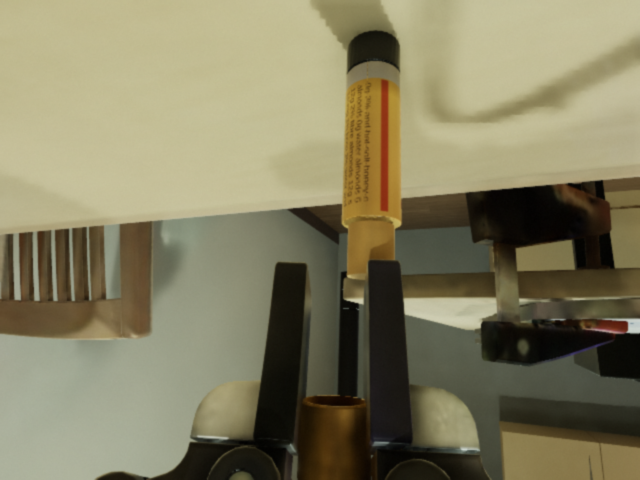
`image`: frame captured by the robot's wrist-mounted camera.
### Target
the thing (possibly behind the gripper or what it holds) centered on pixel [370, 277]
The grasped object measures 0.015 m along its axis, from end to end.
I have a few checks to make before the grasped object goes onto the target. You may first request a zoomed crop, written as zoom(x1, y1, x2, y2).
zoom(240, 190, 530, 480)
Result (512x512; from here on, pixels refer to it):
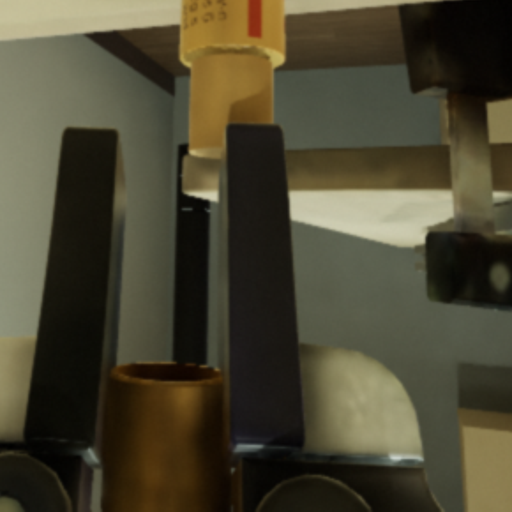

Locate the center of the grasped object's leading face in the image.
(168, 371)

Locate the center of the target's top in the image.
(230, 153)

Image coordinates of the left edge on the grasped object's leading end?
(106, 368)

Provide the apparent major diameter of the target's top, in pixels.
84

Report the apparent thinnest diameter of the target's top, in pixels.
12

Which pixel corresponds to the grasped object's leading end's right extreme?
(231, 374)

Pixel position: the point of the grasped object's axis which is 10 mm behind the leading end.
(166, 461)

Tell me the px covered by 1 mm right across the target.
7.3

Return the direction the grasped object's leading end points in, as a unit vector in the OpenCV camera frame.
[0.03, -0.97, 0.23]

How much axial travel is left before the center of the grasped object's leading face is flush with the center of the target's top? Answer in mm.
28 mm

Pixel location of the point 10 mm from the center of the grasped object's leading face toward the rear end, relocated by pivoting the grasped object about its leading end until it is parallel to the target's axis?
(165, 461)

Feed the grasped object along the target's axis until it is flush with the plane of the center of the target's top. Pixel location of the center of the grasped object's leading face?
(175, 146)

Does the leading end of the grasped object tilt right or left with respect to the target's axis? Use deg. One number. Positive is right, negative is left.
-1

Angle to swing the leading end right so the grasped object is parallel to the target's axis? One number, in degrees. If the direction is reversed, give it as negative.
1

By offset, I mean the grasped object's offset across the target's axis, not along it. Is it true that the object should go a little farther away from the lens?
Yes

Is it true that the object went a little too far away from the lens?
No
